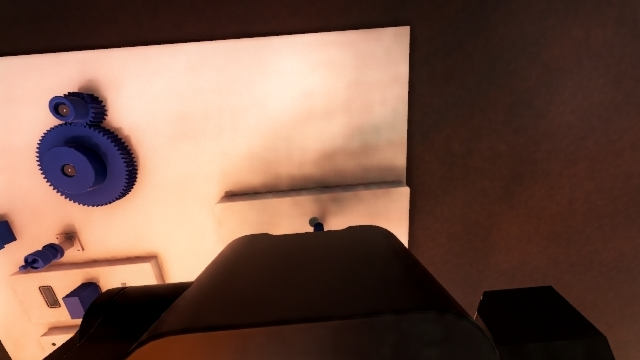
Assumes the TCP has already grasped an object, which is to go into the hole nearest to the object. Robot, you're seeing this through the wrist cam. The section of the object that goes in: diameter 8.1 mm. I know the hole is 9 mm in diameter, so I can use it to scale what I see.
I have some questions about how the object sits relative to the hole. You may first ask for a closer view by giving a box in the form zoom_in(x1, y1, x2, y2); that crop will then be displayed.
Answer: zoom_in(270, 180, 370, 280)
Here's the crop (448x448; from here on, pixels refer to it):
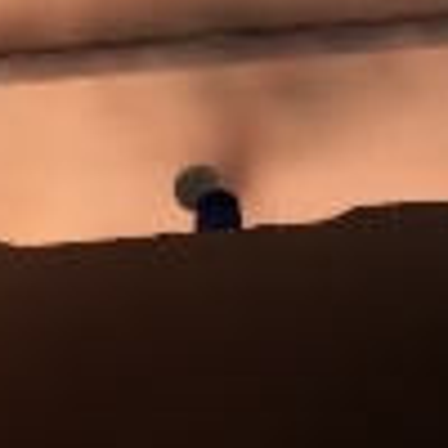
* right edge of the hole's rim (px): [225, 187]
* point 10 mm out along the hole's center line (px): [200, 216]
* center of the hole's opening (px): [199, 189]
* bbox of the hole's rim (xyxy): [174, 165, 224, 212]
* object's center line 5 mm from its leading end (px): [218, 222]
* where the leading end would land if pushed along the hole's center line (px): [217, 208]
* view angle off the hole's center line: 26°
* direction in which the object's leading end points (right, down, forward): [-0.02, -0.28, 0.96]
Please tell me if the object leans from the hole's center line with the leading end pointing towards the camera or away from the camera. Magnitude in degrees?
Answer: Can't tell exactly from this view: probably between 22° towards and 7° away. A closer look or another angle would help.
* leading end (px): [217, 208]
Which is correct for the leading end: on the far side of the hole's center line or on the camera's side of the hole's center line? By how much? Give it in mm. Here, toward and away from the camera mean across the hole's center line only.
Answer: far side, 3.9 mm
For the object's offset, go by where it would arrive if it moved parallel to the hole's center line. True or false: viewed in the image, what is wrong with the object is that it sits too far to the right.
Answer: True
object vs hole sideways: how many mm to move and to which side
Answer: 3.0 mm, left
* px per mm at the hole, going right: 5.7
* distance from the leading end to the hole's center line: 4.9 mm
